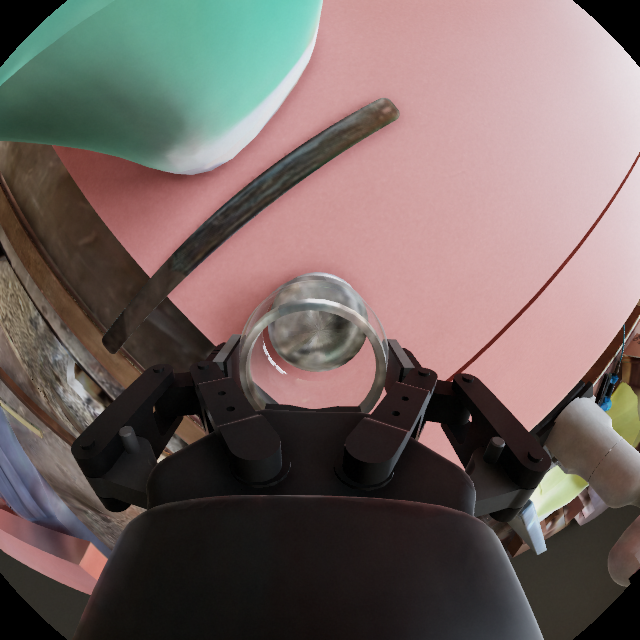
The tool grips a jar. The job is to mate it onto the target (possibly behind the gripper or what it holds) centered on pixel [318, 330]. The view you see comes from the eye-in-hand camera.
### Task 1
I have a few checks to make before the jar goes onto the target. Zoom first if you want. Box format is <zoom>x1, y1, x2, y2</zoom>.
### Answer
<zoom>220, 250, 380, 410</zoom>
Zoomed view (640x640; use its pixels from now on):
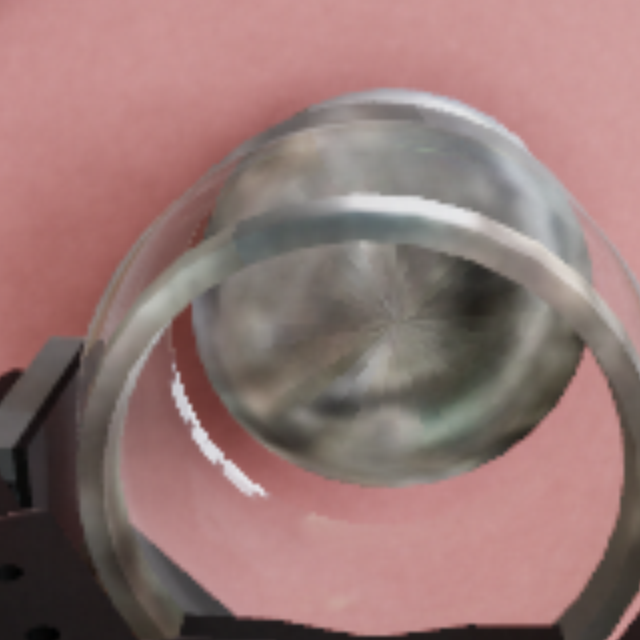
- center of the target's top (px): (395, 320)
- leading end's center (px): (380, 335)
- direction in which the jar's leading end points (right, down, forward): [0.00, -0.25, 0.97]
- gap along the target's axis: 7 mm
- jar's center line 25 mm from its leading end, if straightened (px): (389, 401)
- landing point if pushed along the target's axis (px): (378, 321)
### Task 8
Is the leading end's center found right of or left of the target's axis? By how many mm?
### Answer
3 mm left
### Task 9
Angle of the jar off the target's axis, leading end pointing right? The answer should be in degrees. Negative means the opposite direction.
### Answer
3
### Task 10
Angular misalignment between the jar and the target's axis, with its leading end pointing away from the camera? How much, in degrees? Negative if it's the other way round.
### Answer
5
